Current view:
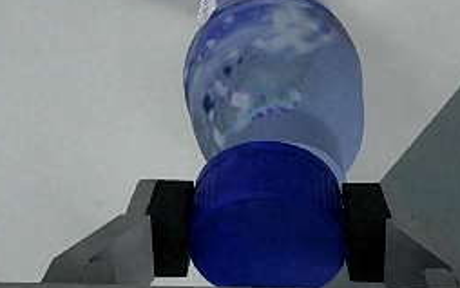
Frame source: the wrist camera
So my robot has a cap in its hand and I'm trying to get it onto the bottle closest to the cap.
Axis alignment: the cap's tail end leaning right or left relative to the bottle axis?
Left
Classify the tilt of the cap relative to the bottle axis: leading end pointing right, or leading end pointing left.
Right
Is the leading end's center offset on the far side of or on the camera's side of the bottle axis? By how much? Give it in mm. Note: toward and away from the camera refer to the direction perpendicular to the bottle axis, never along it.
Camera's side, 3.4 mm
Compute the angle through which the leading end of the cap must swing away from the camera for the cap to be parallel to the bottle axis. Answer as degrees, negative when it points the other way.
+10
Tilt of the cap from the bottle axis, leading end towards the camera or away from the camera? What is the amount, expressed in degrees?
Towards, 10°
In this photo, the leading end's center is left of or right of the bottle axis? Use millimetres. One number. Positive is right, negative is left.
-6.1
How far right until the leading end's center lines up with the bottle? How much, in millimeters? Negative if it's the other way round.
+6.1
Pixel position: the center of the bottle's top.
(288, 194)
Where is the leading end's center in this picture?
(267, 195)
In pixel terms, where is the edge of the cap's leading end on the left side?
(194, 199)
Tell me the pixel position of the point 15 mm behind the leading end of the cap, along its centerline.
(267, 243)
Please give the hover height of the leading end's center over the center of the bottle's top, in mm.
4.3 mm
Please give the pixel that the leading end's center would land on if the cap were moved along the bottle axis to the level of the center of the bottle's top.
(266, 185)
